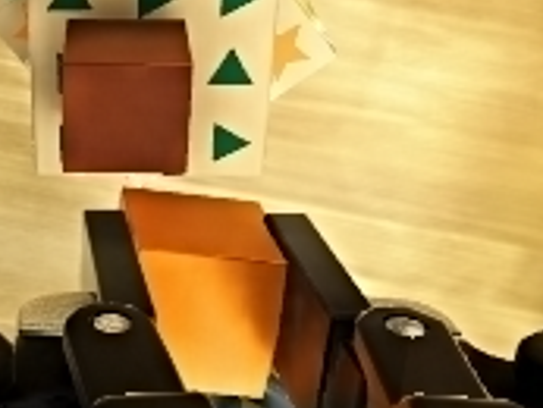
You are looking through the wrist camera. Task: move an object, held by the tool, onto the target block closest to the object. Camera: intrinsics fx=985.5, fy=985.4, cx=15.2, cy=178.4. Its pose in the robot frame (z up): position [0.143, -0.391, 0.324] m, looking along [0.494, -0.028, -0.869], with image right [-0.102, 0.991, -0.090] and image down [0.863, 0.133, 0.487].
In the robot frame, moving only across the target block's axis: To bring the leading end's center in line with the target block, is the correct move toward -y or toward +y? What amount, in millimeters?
-y, 11.8 mm

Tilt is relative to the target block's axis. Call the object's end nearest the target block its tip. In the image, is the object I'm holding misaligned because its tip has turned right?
No

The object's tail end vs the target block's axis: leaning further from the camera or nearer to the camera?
Nearer

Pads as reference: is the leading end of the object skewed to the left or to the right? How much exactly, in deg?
0.0°

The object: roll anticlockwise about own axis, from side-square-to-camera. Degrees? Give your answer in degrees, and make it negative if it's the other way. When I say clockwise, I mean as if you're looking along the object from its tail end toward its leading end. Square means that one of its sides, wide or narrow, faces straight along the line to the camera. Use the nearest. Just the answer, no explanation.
-27.9

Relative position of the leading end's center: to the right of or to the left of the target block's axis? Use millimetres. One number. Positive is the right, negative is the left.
8.4

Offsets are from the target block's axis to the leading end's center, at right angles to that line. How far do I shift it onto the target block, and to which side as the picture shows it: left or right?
8.4 mm to the left

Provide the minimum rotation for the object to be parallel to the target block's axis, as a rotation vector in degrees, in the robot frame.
[5, 8, 0]

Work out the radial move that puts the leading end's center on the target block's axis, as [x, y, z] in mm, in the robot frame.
[-14.1, -11.8, 0.0]

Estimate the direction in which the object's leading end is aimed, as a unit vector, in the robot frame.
[0.13, -0.08, -0.99]

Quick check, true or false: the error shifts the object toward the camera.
False

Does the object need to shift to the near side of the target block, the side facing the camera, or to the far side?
near

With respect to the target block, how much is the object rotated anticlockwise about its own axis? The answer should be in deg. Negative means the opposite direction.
-8.5

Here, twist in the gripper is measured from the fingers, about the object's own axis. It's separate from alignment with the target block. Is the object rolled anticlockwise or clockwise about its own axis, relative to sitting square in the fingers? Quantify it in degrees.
Clockwise, 6.0°
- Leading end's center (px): (178, 255)
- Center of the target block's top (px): (125, 120)
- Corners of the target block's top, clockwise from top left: (60, 62), (194, 63), (187, 176), (61, 174)
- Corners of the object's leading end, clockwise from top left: (121, 185), (259, 200), (231, 322), (99, 308)
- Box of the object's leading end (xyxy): [99, 185, 259, 322]
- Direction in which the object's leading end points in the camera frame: [-0.01, -0.38, 0.93]
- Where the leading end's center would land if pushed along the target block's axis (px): (171, 188)
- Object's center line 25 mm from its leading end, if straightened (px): (186, 340)
